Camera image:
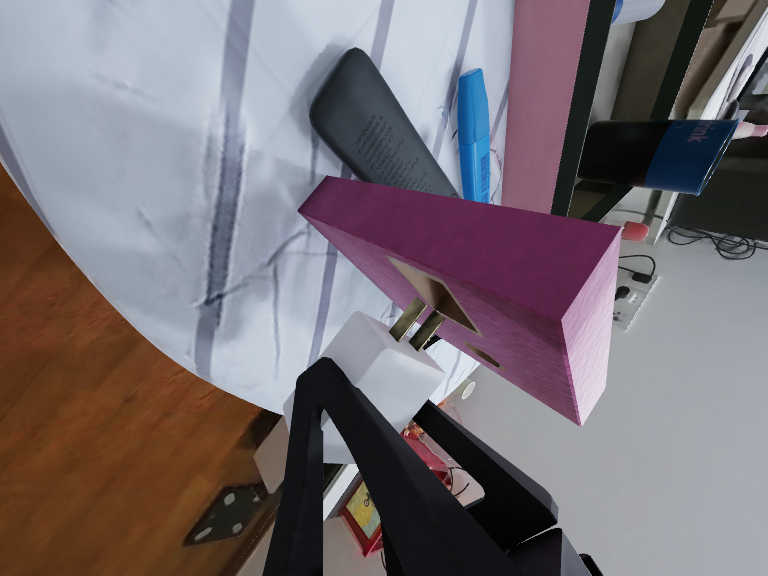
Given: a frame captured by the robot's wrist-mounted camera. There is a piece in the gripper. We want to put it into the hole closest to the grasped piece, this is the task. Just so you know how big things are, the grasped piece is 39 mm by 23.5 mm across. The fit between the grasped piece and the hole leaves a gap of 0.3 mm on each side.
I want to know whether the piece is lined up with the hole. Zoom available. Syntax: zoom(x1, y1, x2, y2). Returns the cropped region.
zoom(190, 170, 510, 490)
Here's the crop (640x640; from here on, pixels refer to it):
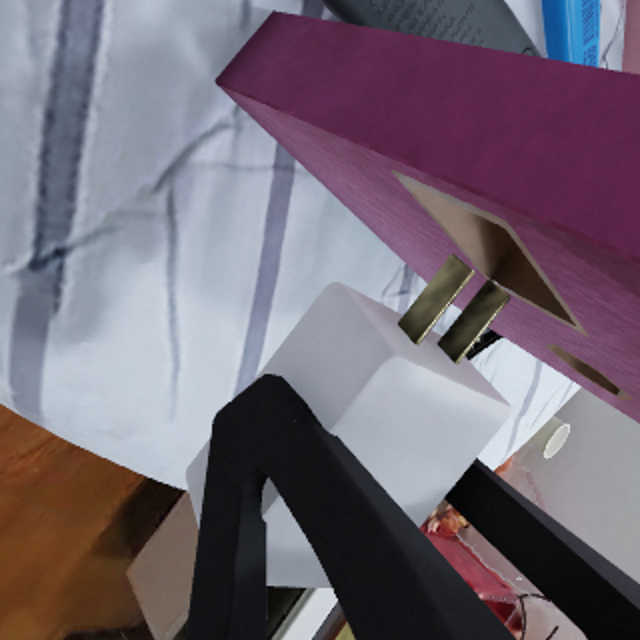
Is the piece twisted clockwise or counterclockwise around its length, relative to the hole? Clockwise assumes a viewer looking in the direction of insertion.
Counterclockwise
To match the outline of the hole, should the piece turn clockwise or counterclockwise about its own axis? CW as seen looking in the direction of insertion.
Clockwise
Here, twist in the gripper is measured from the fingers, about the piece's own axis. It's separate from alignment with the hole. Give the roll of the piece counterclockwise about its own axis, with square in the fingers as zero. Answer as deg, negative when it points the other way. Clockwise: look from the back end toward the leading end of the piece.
14
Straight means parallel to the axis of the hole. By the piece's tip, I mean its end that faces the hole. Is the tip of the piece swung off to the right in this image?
Yes.
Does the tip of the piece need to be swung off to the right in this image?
No.
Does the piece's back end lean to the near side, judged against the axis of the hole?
No
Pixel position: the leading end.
[482, 275]
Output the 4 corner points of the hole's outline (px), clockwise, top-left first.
[404, 181], [504, 227], [577, 327], [489, 278]
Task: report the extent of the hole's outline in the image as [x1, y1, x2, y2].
[404, 181, 577, 327]
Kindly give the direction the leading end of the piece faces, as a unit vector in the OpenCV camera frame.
[0.61, -0.79, -0.09]
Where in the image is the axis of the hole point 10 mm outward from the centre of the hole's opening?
[464, 300]
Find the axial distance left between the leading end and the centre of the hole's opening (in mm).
4.5
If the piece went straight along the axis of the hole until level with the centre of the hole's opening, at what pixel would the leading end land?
[496, 256]
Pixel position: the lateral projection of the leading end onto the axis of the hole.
[481, 277]
